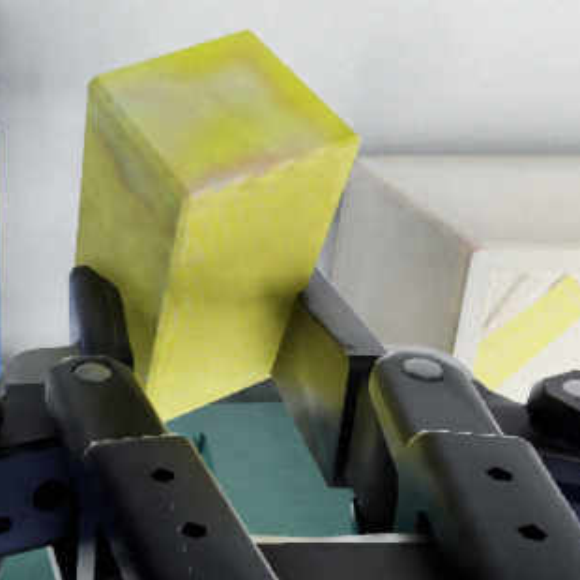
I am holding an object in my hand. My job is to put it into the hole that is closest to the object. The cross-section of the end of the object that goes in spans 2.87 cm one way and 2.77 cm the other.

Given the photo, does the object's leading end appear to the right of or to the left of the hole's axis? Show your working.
Leading end at (170,346), hole at (145,485)
Gap along the axis ≈ 37.8 mm
Pushed straight in, it lands at (155,485)
Its miss has a component of 9.2 px right
Scale that way ≈ 4.85 px/mm
Offset = 9.2 / 4.85 = 1.9 mm
=> Right

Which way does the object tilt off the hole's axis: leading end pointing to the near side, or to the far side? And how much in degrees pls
15 degrees to the far side

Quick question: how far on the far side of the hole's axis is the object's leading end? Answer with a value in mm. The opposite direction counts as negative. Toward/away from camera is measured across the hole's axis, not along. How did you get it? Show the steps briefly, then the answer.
Leading end at (170,346), hole at (145,485)
Gap along the axis ≈ 37.8 mm
Pushed straight in, it lands at (155,485)
Its miss has a component of 1.6 px to the far side
Scale that way ≈ 3.64 px/mm
Offset = 1.6 / 3.64 = 0.4 mm
=> 0.4

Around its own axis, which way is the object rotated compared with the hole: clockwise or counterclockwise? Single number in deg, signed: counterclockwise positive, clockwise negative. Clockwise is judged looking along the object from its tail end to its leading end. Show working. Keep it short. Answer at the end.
Across its leading end, its midline runs from (102,373) to (234,320)
Matched to the hole, that would run from (93,348) to (246,344)
So it's rolled about 23° counterclockwise
=> 23

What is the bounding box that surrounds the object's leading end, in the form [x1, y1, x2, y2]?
[68, 269, 276, 434]

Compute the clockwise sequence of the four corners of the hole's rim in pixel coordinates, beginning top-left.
(67,435), (204,432), (233,541), (79,545)

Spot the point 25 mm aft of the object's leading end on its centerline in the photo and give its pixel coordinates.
(187,261)

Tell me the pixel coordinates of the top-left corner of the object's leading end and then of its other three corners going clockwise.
(68,318), (196,269), (276,376), (140,434)

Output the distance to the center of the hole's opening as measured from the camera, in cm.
20.9 cm

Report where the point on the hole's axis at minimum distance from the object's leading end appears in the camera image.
(159,346)

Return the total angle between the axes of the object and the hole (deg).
15
